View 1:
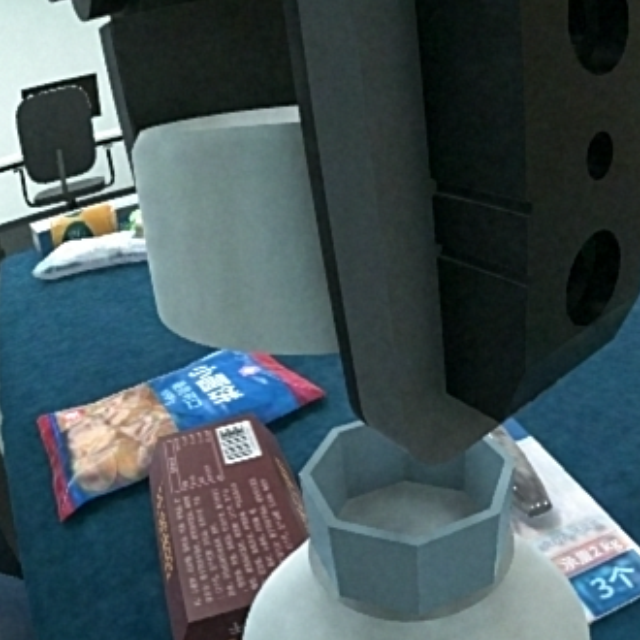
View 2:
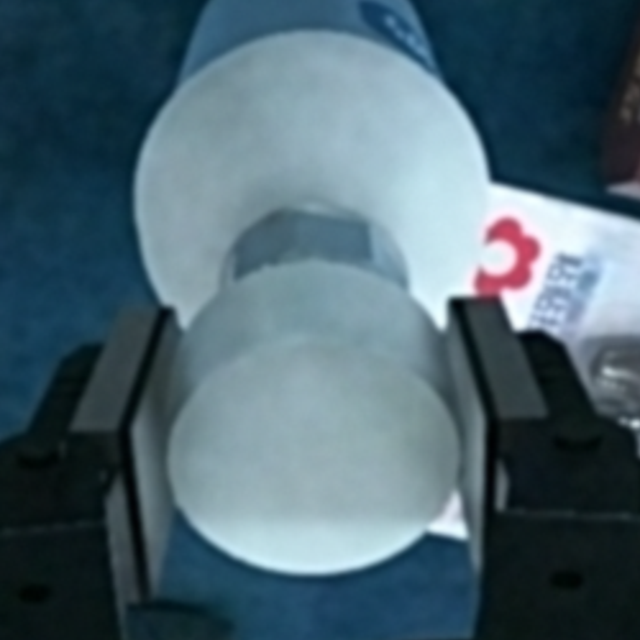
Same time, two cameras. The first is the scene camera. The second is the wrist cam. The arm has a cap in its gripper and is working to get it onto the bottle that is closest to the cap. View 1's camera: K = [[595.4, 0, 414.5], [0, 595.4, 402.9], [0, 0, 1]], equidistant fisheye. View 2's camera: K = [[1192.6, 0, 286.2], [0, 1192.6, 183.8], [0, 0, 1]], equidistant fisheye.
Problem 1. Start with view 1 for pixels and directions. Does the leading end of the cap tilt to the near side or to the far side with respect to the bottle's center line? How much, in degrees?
near side, 1°

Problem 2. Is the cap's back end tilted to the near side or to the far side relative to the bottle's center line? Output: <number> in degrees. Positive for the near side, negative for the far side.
-1

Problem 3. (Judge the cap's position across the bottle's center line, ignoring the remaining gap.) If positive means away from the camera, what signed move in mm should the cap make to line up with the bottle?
+6.2 mm

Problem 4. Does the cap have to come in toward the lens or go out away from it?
out
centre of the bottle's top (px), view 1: (408, 467)
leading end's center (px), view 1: (329, 278)
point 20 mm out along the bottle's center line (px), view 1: (404, 337)
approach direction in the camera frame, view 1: [0.02, 0.85, 0.53]
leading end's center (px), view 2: (312, 385)
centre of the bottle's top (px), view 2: (314, 335)
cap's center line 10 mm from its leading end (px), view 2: (313, 430)
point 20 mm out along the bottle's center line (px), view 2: (316, 405)
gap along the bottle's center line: 30.4 mm
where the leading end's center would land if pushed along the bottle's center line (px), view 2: (310, 277)
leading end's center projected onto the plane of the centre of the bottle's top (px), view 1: (352, 500)

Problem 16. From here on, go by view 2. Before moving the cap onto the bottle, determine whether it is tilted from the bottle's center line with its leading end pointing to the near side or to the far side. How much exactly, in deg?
near side, 2°
